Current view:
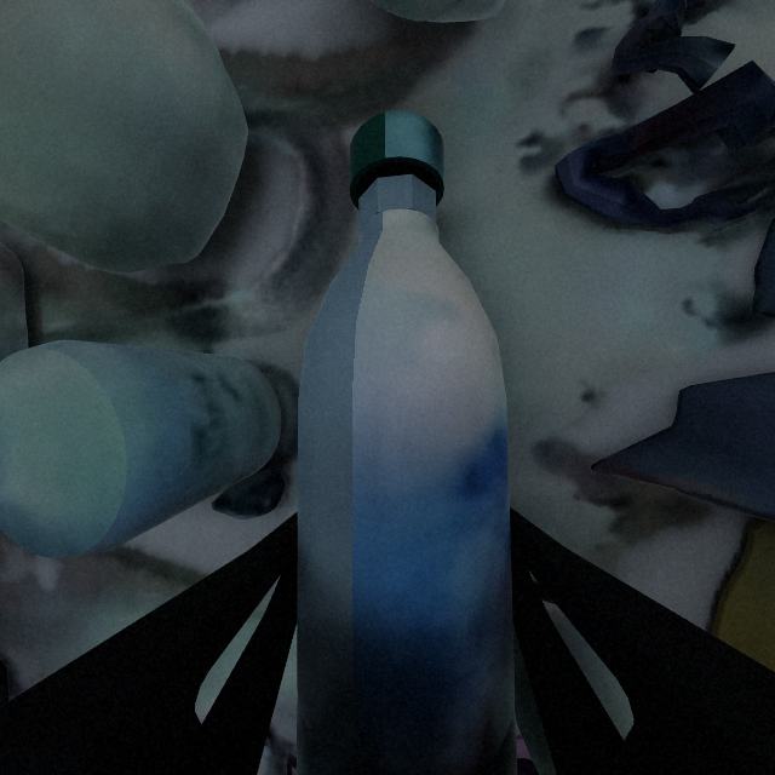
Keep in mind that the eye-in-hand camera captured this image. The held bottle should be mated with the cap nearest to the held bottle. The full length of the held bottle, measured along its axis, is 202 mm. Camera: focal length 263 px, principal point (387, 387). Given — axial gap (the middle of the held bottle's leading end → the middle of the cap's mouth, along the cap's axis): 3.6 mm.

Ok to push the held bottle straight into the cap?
Not yet. Swing the held bottle's back end 5° further from the camera, pivoting on its leading end. Then slide it straight in.
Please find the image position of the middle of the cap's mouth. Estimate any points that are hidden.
(396, 195)
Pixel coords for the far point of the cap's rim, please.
(397, 220)
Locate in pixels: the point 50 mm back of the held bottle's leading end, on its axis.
(399, 341)
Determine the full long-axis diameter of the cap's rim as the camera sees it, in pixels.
83 px
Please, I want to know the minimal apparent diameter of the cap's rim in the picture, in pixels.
58 px
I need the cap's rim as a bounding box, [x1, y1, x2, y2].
[355, 162, 438, 220]
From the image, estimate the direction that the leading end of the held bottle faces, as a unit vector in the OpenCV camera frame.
[-0.01, -1.00, 0.04]
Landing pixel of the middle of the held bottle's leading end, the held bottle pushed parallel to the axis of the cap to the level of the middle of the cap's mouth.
(397, 196)
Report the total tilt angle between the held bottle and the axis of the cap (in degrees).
5°
